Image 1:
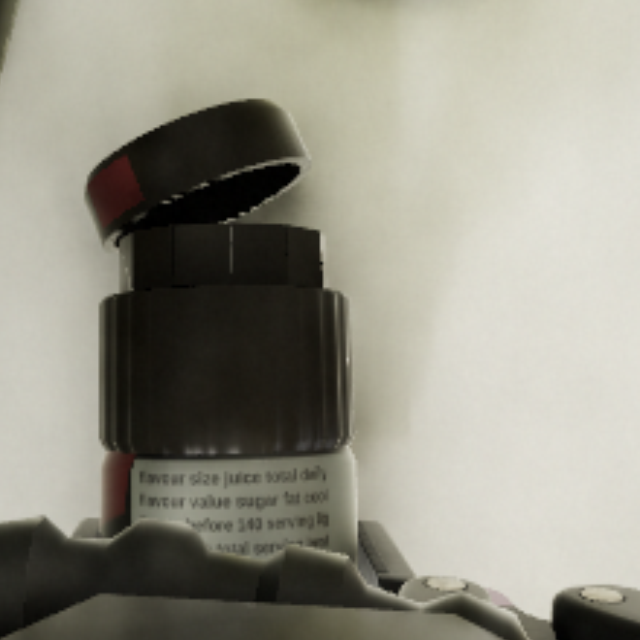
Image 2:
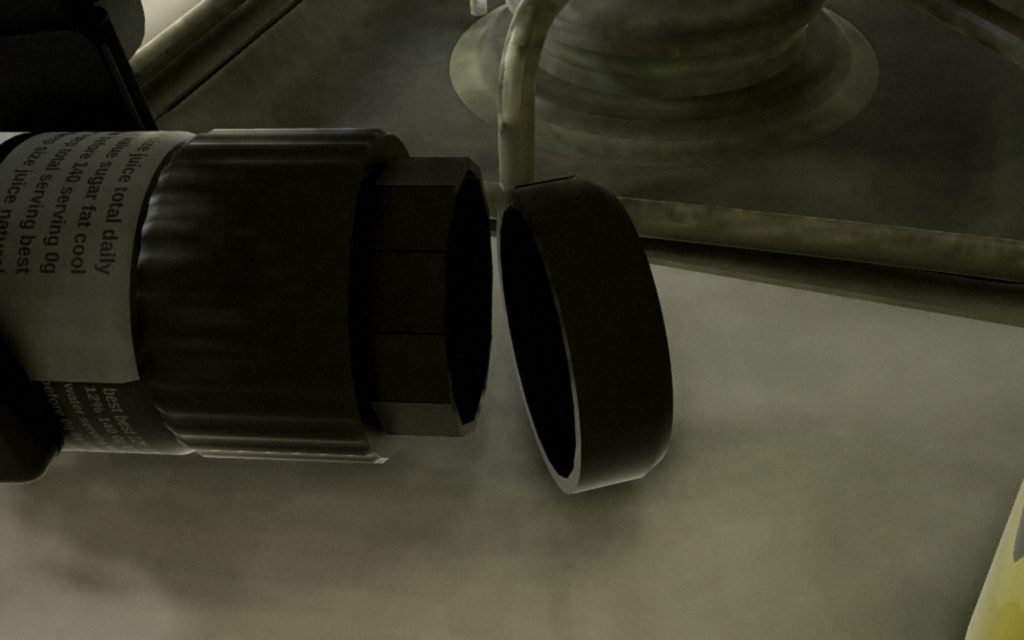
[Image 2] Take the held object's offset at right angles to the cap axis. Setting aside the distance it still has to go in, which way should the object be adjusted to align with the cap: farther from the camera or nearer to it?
Farther

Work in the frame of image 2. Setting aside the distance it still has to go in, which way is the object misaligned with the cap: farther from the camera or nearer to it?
Nearer

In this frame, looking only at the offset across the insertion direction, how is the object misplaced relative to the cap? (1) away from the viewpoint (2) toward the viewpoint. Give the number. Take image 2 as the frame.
2

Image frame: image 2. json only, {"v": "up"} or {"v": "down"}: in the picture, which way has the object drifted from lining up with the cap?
{"v": "up"}

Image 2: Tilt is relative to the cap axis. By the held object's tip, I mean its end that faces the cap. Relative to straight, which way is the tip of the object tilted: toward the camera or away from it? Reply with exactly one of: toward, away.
toward

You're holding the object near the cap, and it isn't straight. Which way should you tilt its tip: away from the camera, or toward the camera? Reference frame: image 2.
away

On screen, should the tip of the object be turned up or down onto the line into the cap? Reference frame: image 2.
up

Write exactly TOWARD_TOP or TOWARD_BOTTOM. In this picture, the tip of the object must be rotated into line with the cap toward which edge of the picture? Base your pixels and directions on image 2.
TOWARD_TOP

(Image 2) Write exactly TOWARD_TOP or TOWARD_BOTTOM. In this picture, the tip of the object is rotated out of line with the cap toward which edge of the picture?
TOWARD_BOTTOM
